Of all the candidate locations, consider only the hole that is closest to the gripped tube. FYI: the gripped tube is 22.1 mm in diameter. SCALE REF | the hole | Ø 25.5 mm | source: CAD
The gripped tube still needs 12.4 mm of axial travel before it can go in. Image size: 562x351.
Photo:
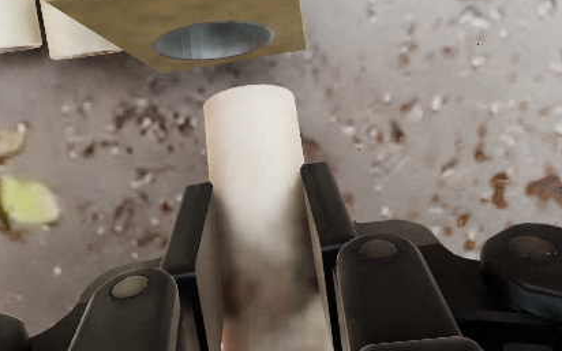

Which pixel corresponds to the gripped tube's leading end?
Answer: [249, 101]
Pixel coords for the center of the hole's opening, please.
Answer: [215, 42]
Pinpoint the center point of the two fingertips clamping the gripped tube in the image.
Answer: [263, 213]
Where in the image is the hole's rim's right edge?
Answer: [270, 36]
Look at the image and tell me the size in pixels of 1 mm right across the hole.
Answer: 4.4
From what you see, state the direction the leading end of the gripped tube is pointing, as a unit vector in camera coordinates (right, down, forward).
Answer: [-0.14, -0.92, 0.37]
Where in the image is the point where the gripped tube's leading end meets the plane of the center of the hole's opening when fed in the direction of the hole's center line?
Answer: [242, 52]
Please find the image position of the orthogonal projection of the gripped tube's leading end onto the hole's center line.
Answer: [221, 95]
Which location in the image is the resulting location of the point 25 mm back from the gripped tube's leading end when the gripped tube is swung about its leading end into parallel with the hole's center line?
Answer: [262, 205]
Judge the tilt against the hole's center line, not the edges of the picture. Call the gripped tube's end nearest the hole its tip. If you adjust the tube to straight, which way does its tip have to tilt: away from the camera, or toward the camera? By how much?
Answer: Toward the camera, 9 degrees
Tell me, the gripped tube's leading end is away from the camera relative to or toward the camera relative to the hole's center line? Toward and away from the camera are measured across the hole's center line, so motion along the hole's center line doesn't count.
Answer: away
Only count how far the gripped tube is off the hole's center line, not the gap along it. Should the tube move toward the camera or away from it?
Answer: toward
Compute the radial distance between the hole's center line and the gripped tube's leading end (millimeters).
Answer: 13 mm
